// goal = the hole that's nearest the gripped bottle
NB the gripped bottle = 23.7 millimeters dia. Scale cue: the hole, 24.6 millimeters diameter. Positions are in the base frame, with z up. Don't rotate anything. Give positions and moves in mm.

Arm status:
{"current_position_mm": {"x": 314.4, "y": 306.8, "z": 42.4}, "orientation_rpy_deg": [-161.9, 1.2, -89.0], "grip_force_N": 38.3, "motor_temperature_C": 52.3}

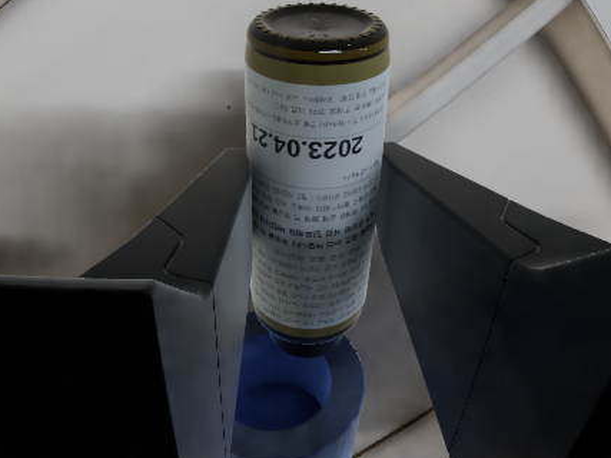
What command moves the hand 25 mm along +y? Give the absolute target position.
{"x": 314.4, "y": 331.8, "z": 42.4}
